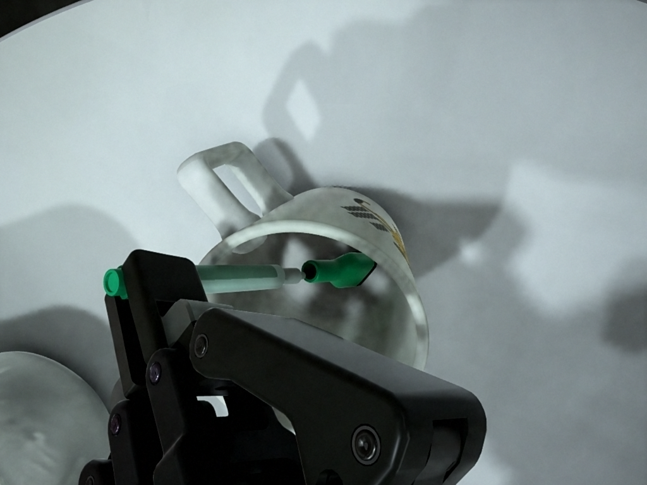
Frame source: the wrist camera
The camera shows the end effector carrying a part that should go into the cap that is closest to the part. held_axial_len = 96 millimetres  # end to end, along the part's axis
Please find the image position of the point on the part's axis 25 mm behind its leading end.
[270, 276]

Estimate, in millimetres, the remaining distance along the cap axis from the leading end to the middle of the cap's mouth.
0.8 mm

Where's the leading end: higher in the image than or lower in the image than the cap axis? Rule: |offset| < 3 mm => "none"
none

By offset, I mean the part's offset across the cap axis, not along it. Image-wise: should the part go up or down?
Up

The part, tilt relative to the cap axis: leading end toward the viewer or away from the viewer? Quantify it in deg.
0 deg

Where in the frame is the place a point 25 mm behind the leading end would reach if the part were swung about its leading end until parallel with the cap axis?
[270, 277]

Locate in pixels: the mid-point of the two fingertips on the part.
[149, 277]

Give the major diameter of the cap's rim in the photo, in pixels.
16

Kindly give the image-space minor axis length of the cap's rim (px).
13

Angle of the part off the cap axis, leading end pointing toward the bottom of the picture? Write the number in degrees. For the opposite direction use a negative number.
1

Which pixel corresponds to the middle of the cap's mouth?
[309, 271]

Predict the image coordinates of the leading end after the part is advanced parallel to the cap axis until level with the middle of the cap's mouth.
[307, 275]

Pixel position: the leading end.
[306, 275]
